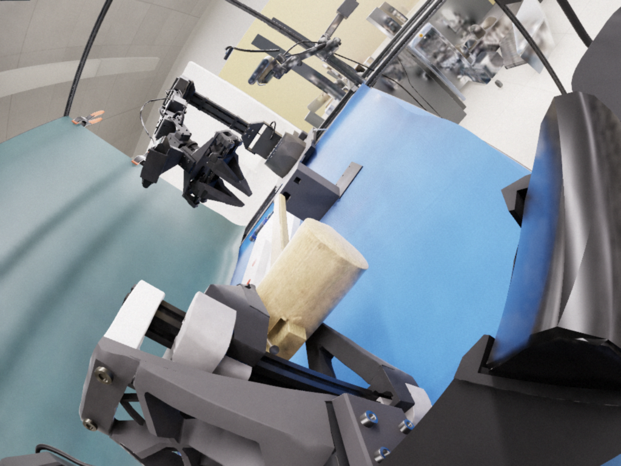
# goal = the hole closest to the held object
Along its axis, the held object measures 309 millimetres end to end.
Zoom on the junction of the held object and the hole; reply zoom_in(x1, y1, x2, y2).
zoom_in(240, 130, 340, 230)
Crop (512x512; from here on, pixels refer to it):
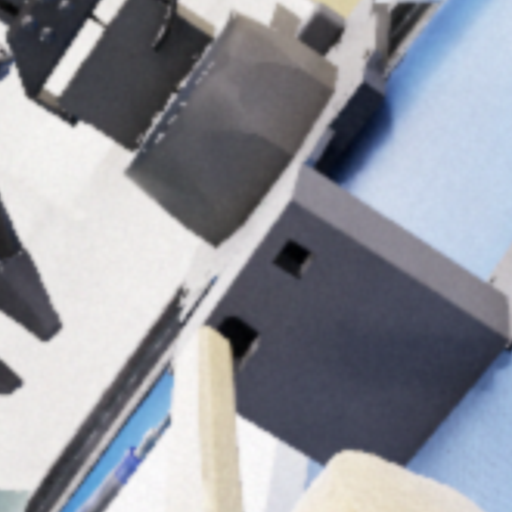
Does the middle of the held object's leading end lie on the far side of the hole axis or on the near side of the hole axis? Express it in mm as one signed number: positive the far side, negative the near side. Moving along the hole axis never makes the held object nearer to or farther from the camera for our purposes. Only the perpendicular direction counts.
-7.9
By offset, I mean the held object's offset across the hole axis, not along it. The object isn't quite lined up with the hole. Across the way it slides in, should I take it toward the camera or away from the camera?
away
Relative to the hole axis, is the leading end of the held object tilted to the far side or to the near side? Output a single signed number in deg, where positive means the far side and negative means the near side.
15
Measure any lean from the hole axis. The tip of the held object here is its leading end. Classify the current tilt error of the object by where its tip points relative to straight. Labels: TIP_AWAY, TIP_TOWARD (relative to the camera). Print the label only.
TIP_AWAY
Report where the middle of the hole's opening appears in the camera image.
(231, 345)
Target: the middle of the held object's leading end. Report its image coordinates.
(203, 356)
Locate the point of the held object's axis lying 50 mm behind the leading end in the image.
(204, 405)
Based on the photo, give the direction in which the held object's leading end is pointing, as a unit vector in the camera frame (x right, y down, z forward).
[-0.10, -0.36, 0.93]
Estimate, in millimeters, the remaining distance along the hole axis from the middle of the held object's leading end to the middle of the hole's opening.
25.8 mm
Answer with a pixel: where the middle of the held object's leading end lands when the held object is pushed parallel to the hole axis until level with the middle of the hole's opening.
(215, 316)
